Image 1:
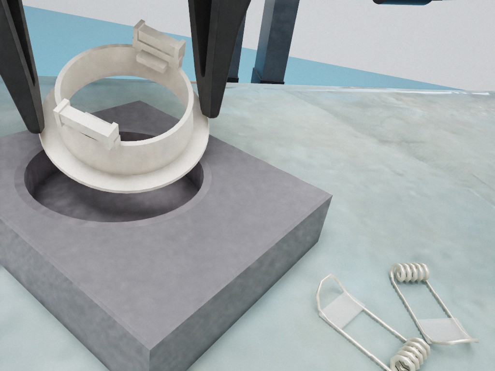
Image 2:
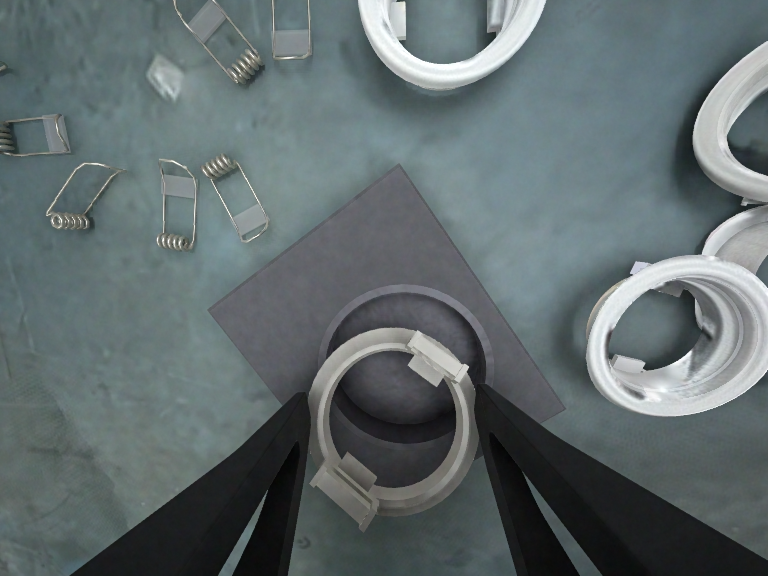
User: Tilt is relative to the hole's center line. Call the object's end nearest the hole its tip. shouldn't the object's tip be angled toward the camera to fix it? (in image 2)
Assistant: yes
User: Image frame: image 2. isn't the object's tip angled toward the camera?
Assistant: no
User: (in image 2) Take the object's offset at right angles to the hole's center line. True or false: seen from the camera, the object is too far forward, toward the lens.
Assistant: False
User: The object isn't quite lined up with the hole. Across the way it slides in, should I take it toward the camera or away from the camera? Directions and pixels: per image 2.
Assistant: toward
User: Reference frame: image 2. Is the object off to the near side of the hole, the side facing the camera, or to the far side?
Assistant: far
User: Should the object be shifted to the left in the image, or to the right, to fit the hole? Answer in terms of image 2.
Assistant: It should be shifted to the right.
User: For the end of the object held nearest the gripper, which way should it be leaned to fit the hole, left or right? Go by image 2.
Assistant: left
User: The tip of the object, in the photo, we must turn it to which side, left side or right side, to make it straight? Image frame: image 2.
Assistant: right
